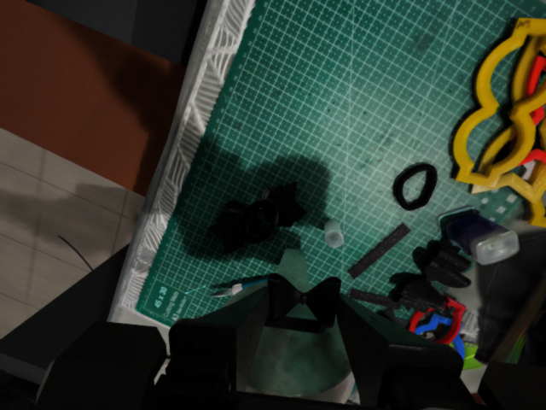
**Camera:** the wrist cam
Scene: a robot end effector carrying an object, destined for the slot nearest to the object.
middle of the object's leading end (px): (300, 321)
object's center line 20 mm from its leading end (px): (302, 296)
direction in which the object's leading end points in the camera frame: [-0.04, 0.96, 0.27]
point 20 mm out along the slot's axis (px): (288, 299)
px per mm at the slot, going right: 1.4
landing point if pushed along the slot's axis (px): (300, 324)
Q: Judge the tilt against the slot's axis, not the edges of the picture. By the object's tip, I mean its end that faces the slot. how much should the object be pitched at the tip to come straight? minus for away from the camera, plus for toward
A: -4°
